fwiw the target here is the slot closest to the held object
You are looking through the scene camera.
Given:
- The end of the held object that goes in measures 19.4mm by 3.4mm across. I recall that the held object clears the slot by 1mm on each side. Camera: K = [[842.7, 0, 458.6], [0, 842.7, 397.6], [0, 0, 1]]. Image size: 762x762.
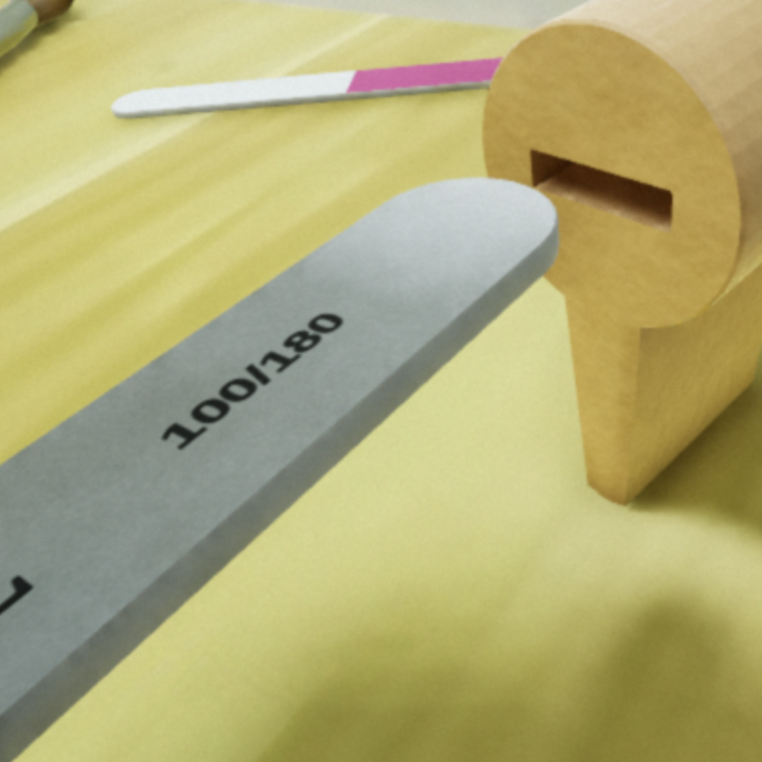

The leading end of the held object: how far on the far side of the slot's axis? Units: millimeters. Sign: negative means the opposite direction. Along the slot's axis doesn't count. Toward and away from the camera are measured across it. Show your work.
Leading end at [513, 195], slot at [597, 189]
Gap along the axis ≈ 16.8 mm
Pushed straight in, it lands at [612, 133]
Its miss has a component of 41.2 px to the near side
Scale that way ≈ 6.22 px/mm
Offset = 41.2 / 6.22 = 6.6 mm
=> -6.6
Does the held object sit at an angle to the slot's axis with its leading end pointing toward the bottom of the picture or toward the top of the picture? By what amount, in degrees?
4 degrees up
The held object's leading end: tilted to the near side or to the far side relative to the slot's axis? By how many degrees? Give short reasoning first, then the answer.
If it were straight, the held object would be seen about 51° from end-on
It's seen about 43° from end-on
Its rear end leans 51 - 43 = 8° to the near side, so its leading end points to the far side
=> 8 degrees to the far side
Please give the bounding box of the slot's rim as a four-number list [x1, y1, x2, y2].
[529, 148, 672, 233]
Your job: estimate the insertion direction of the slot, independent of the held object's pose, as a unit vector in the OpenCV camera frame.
[0.70, -0.54, 0.47]
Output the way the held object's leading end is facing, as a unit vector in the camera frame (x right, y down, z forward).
[0.58, -0.57, 0.58]
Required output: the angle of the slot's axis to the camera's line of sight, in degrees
46
